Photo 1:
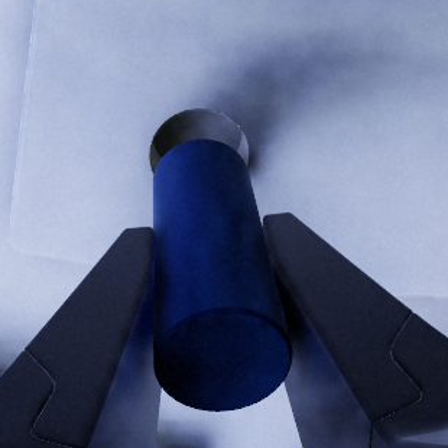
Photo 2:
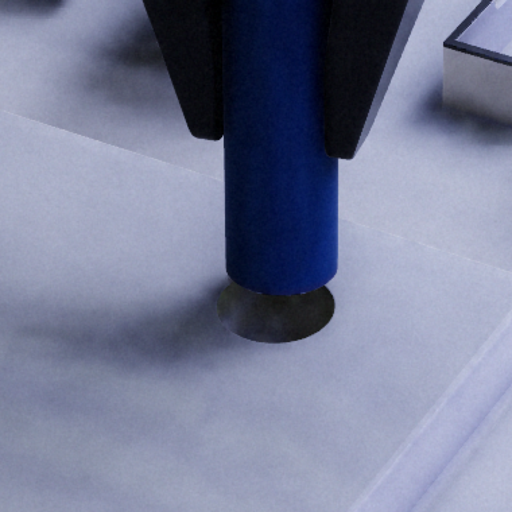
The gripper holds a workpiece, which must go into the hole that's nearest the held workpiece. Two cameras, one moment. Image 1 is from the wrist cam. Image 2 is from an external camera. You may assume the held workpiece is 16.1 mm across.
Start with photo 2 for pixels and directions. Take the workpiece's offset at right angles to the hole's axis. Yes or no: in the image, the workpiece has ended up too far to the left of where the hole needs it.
No
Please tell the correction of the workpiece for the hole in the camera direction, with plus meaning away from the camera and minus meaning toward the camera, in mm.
-3 mm
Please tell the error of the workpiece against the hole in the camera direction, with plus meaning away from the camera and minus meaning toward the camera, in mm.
+3 mm
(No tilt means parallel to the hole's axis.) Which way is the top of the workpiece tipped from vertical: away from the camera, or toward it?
away
